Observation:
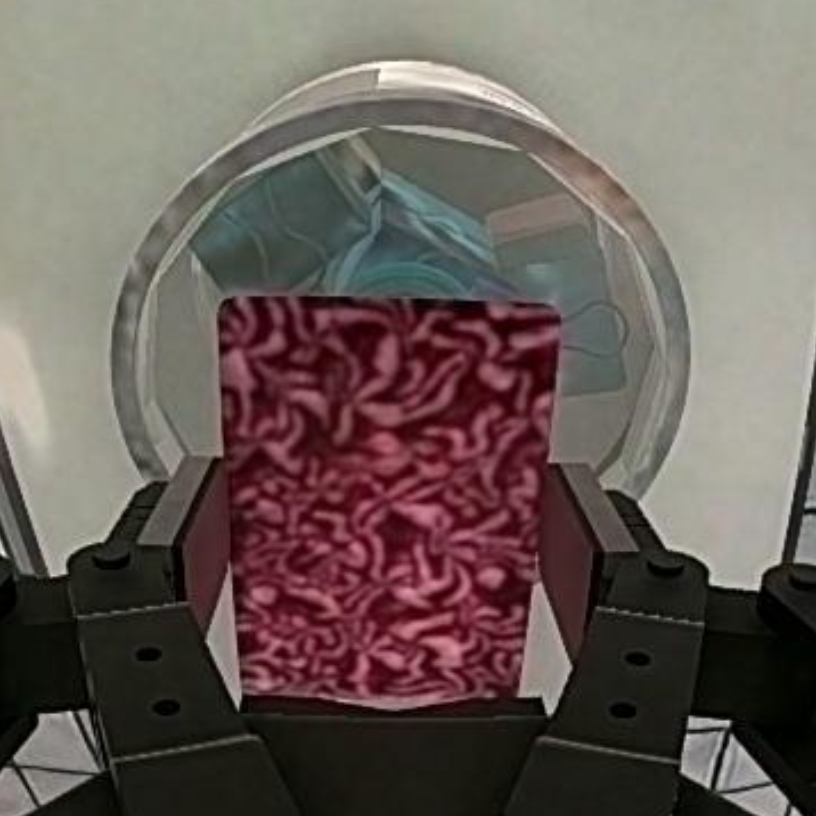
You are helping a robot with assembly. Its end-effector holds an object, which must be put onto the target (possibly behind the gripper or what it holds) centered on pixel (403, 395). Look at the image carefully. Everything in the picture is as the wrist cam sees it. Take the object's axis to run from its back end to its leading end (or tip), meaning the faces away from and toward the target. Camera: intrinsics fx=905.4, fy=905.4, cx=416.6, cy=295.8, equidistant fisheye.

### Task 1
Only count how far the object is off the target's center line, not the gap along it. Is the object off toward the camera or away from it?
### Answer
away

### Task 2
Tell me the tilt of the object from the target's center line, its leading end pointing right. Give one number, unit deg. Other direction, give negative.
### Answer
0

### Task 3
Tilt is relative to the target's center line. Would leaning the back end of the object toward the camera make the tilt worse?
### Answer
Yes

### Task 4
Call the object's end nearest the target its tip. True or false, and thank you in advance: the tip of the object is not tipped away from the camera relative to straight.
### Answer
False
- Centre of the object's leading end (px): [380, 525]
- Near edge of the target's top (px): [396, 95]
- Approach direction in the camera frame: [-0.04, -0.38, 0.92]
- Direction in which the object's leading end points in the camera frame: [-0.04, -0.30, 0.95]
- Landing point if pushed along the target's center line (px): [380, 510]
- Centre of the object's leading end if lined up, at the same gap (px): [403, 408]
